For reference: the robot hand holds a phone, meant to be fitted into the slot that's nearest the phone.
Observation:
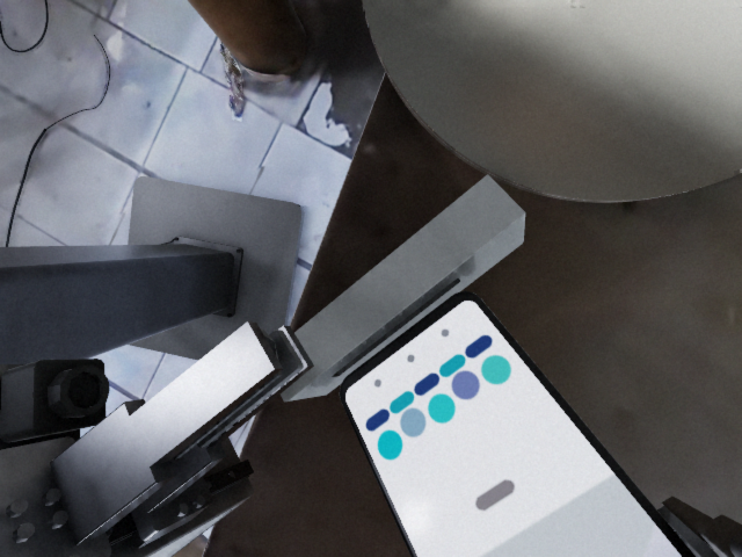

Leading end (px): (401, 337)
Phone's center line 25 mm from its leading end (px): (430, 384)
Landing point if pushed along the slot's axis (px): (392, 325)
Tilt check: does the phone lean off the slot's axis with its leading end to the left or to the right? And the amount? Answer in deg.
3° right
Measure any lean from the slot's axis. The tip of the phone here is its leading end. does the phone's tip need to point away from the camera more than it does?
no
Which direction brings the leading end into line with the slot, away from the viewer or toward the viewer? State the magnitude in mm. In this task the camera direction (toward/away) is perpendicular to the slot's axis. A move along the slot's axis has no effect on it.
Unclear from this view: somewhere between 8 mm away and 19 mm away. A closer look or another angle would help.
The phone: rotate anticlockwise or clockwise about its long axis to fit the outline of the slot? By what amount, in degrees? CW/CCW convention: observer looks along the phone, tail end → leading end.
0°
